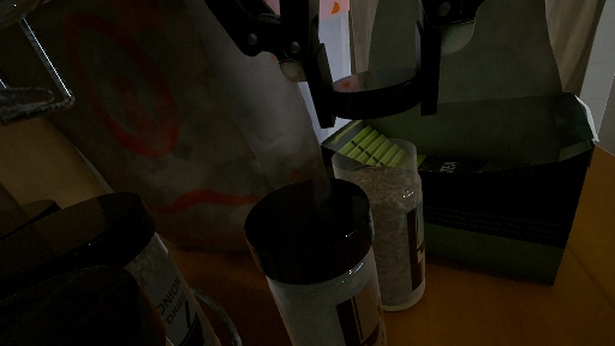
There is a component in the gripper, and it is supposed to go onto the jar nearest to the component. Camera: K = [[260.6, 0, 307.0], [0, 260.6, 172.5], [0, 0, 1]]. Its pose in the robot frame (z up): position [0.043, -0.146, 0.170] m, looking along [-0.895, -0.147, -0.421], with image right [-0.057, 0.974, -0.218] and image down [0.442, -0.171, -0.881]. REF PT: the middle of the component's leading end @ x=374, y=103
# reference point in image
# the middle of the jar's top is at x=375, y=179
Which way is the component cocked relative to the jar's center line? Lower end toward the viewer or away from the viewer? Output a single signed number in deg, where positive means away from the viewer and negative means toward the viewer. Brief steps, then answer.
If it were straight, the component would be seen about 77° from end-on
It's seen about 73° from end-on
Its tail end leans 77 - 73 = 4° toward the viewer, so its lower end points away from the viewer
Answer: +4
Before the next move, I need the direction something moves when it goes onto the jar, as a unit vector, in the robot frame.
[0.00, 0.00, -1.00]
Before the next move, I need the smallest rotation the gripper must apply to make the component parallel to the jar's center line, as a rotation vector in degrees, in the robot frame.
[1, -4, 0]
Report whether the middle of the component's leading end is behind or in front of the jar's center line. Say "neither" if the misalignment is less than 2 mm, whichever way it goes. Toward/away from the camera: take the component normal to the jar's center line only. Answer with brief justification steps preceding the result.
Lower end at x=374, y=103, jar at x=375, y=179
Gap along the axis ≈ 32.7 mm
Pushed straight on, it lands at x=380, y=160
Its miss has a component of 18.4 px away from the viewer
Scale that way ≈ 0.84 px/mm
Offset = 18.4 / 0.84 = 21.9 mm
Answer: behind
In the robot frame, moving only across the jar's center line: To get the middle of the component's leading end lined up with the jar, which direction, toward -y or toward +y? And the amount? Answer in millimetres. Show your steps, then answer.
Move to the right ≈ -3.8 mm, along [0.13, 0.99, 0.00]
Move away from the viewer ≈ -22.1 mm, along [-0.99, 0.13, 0.00]
y: -3.8 × 0.99 + -22.1 × 0.13 = -6.6 mm
Answer: -y, 6.6 mm
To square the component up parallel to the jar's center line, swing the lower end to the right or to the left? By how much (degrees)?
right, 1°
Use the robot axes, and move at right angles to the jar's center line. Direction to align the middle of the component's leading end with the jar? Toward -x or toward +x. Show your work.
Move to the right ≈ -3.8 mm, along [0.13, 0.99, 0.00]
Move away from the viewer ≈ -22.1 mm, along [-0.99, 0.13, 0.00]
x: -3.8 × 0.13 + -22.1 × -0.99 = 21.4 mm
Answer: +x
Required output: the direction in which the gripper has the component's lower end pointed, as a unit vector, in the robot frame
[-0.08, -0.01, -1.00]
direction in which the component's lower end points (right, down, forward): [0.21, 0.85, 0.49]
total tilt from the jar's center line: 4°
